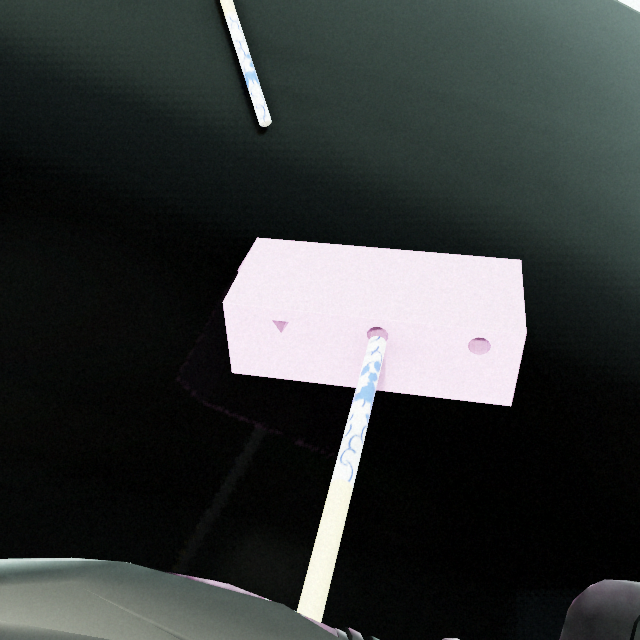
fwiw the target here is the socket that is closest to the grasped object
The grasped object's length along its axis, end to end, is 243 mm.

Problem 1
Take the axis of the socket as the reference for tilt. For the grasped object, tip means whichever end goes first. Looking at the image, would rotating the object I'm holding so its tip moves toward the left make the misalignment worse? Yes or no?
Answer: No
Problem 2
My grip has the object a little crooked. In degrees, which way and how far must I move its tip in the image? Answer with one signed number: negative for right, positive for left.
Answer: 2°
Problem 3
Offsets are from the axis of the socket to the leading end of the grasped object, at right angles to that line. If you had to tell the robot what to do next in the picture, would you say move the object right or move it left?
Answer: I'd say move it left.
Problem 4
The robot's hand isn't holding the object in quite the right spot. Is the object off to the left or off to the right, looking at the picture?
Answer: It's off to the right.
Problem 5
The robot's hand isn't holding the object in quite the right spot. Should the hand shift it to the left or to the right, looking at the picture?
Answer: It should shift it to the left.
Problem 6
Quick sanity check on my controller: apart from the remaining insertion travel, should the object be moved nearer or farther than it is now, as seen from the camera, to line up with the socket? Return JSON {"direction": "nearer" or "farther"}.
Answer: {"direction": "nearer"}
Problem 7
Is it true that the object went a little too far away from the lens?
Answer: Yes
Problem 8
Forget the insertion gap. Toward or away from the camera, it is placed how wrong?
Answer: Too far away from the camera
